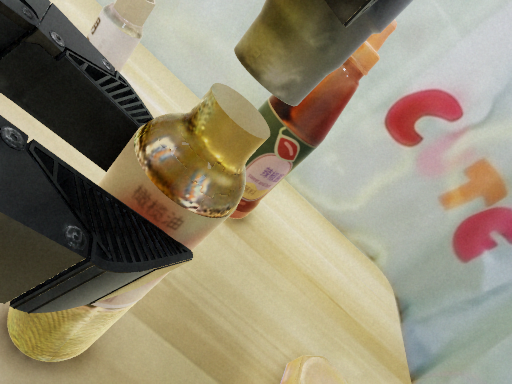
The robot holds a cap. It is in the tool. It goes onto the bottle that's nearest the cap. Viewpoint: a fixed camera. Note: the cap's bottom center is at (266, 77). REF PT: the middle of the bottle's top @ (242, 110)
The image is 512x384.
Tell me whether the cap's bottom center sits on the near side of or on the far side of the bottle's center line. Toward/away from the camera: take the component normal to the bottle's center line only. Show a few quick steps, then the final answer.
Bottom at (266, 77), bottle at (242, 110)
Gap along the axis ≈ 12.5 mm
Pushed straight on, it lands at (241, 105)
Its miss has a component of 3.0 px to the far side
Scale that way ≈ 0.96 px/mm
Offset = 3.0 / 0.96 = 3.1 mm
So: Far side
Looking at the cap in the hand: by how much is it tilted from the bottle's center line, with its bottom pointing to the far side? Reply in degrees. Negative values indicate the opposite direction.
-1
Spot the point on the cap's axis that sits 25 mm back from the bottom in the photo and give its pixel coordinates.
(323, 9)
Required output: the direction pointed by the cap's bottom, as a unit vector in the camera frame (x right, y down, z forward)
[-0.64, 0.63, 0.44]
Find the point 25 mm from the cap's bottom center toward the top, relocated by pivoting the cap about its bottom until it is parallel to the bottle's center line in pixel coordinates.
(324, 11)
